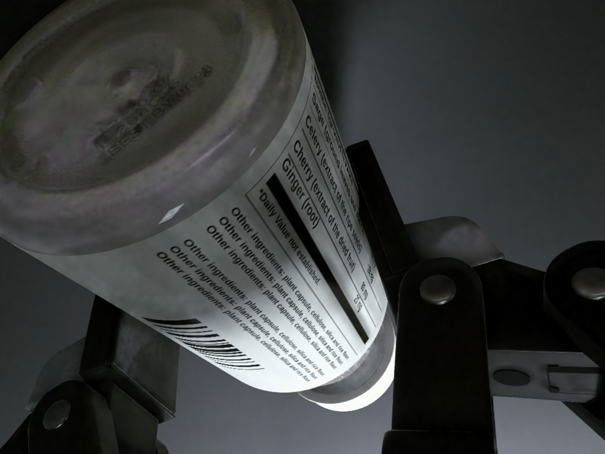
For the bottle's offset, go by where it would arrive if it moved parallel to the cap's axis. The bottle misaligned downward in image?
Yes
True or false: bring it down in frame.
False
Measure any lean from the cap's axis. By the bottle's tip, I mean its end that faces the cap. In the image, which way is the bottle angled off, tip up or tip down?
Tip up
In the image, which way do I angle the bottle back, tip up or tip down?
Tip down
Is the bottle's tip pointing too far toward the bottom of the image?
No
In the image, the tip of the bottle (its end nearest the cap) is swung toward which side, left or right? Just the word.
left
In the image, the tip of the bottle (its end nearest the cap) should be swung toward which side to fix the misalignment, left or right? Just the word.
right
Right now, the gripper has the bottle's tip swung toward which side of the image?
Left
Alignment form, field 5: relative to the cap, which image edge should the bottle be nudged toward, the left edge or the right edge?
Left edge
